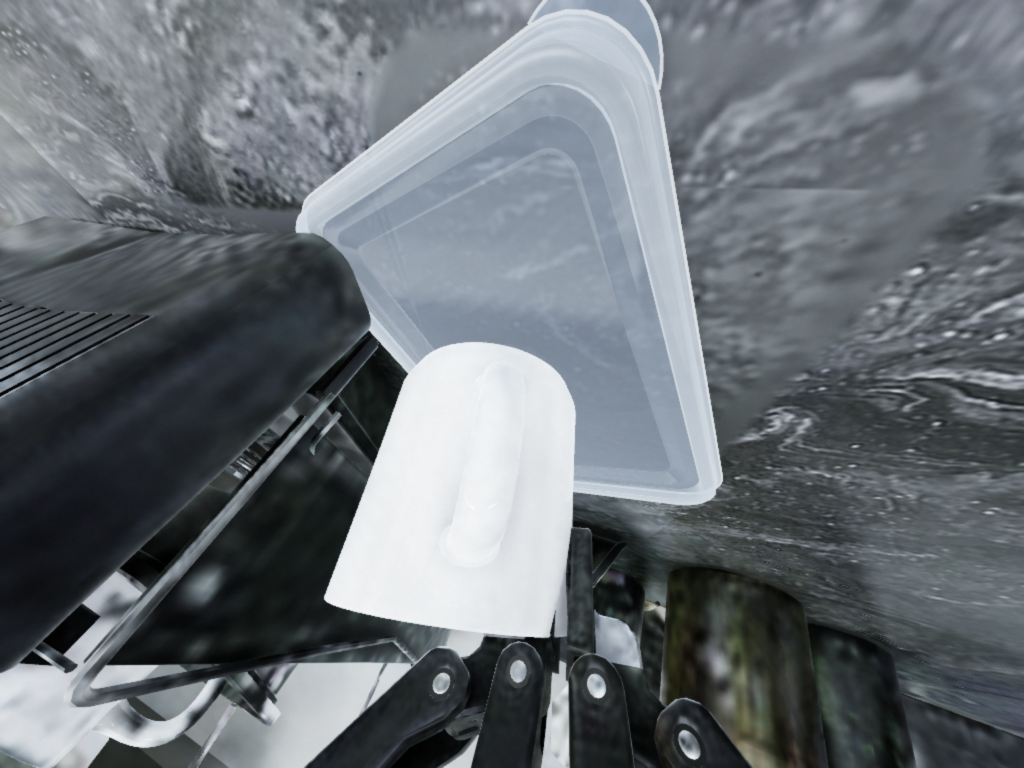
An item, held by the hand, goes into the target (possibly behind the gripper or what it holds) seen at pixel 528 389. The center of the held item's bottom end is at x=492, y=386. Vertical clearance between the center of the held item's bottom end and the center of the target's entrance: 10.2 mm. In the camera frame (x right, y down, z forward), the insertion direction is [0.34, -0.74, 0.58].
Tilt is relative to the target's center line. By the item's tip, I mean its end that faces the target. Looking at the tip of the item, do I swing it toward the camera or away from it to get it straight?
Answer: Away
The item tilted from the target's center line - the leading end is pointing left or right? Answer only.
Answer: Left
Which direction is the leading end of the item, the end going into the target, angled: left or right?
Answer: left
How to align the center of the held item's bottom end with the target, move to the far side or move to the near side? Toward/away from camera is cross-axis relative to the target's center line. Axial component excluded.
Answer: Far side
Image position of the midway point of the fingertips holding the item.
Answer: x=566, y=540
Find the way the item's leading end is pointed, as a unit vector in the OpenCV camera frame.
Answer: [0.12, -0.85, 0.51]
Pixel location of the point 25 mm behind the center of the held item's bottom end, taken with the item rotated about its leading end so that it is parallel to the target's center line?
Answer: x=470, y=430
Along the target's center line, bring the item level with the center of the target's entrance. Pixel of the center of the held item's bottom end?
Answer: x=500, y=371
